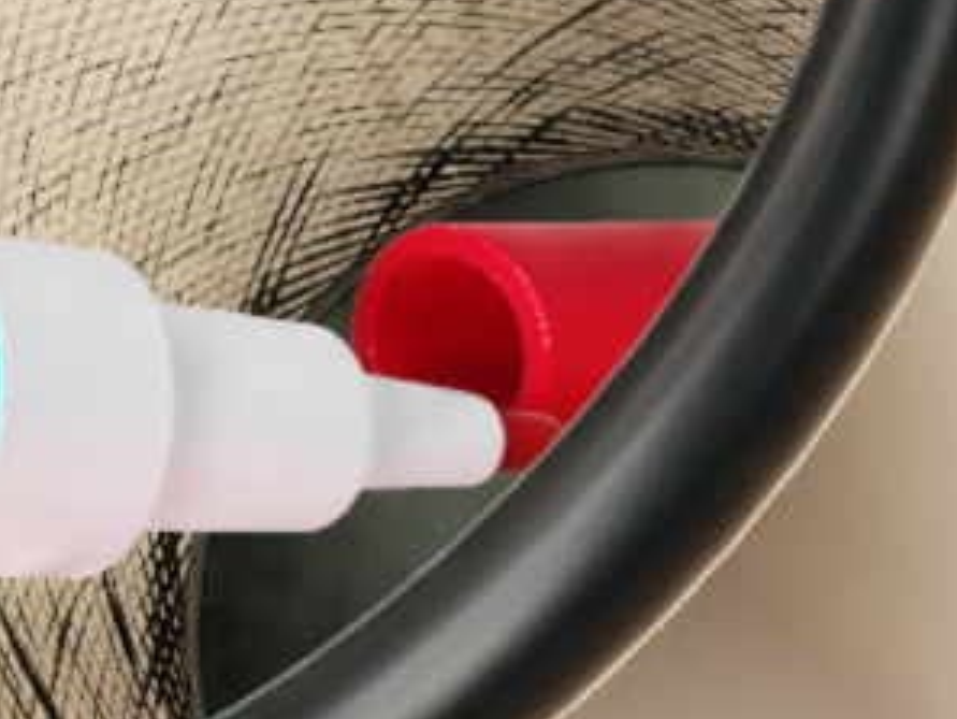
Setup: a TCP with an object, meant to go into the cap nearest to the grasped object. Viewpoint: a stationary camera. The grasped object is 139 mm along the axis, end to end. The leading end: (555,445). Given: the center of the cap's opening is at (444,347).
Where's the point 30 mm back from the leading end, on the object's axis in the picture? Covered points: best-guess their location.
(152,414)
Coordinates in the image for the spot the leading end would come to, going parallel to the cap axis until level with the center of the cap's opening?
(597,436)
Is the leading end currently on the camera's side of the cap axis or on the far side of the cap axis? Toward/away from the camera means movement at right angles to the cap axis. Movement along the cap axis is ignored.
Camera's side
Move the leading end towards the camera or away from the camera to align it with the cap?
Away
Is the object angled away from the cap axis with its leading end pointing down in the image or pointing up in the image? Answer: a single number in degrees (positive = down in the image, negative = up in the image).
10
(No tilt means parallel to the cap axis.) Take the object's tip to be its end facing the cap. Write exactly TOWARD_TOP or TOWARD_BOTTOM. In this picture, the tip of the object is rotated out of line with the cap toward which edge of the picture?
TOWARD_BOTTOM
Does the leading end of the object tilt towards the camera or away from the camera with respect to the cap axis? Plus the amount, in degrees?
Towards, 4°
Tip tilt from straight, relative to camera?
4° toward the camera.
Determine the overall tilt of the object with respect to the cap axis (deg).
11°
